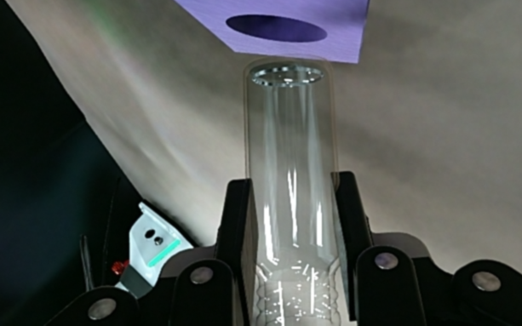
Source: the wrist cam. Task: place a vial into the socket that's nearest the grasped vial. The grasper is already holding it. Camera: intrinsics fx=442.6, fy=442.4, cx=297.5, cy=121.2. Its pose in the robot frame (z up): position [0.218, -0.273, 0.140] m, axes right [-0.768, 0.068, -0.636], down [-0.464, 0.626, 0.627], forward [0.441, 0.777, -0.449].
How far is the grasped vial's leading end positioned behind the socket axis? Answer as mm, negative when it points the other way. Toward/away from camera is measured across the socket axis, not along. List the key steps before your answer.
Leading end at x=287, y=64, socket at x=276, y=29
Gap along the axis ≈ 10.2 mm
Pushed straight in, it lands at x=291, y=30
Its miss has a component of 1.4 px toward the viewer
Scale that way ≈ 0.8 px/mm
Offset = 1.4 / 0.8 = 1.7 mm
Answer: -1.7
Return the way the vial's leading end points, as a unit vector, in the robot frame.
[0.55, -0.52, -0.65]
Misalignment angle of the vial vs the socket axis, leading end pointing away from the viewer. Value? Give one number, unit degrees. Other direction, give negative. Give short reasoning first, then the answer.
If it were straight, the vial would be seen about 81° from end-on
It's seen about 75° from end-on
Its back end leans 81 - 75 = 6° toward the viewer, so its leading end points away from the viewer
Answer: 6
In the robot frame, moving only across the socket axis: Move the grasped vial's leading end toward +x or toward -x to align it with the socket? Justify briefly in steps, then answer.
Move to the right ≈ -4.4 mm, along [-0.79, 0.18, -0.58]
Move away from the viewer ≈ 1.8 mm, along [0.47, 0.79, -0.39]
x: -4.4 × -0.79 + 1.8 × 0.47 = 4.3 mm
Answer: +x
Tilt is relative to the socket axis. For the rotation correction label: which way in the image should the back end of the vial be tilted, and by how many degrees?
Left, 9°
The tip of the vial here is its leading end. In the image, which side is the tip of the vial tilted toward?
Left
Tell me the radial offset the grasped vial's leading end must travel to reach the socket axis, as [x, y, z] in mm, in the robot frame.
[4.3, 0.6, 1.9]
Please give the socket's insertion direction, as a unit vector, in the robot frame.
[0.39, -0.58, -0.71]
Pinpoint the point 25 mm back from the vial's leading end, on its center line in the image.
x=291, y=148
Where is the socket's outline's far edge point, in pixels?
x=276, y=40
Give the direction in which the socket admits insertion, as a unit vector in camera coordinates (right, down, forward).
[0.11, -0.99, 0.04]
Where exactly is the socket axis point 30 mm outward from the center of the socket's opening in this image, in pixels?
x=265, y=128
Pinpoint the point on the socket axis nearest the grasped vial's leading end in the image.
x=272, y=63
